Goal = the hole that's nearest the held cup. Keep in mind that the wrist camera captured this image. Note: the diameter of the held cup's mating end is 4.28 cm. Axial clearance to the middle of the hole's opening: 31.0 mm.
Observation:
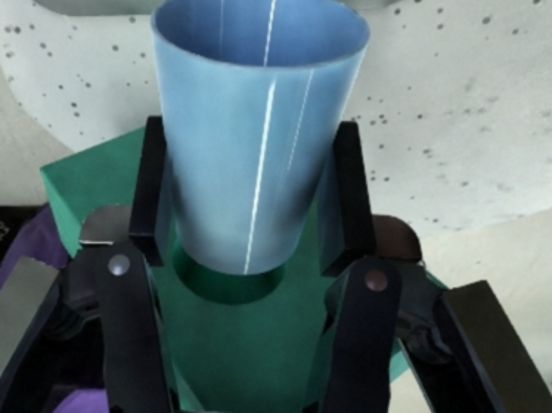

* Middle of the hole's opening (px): (229, 254)
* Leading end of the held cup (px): (237, 229)
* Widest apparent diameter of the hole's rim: 116 px
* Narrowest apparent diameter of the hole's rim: 92 px
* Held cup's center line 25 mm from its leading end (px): (243, 166)
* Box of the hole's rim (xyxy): [172, 212, 287, 304]
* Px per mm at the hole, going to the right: 2.6
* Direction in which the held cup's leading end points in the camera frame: [-0.01, 0.75, 0.67]
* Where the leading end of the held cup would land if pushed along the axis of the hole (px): (230, 285)
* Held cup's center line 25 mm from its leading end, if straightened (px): (244, 171)
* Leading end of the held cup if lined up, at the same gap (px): (235, 198)

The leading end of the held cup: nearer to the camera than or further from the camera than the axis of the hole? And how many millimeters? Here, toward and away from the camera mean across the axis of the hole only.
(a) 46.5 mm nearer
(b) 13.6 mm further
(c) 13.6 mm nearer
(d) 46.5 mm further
c

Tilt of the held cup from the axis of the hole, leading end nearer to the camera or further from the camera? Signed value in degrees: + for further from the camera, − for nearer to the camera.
-5

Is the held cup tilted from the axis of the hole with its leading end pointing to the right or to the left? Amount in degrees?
1 degree right

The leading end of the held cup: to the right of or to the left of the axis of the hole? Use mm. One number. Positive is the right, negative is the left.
1.6

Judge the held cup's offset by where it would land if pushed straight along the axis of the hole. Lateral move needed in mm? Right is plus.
-1.6 mm
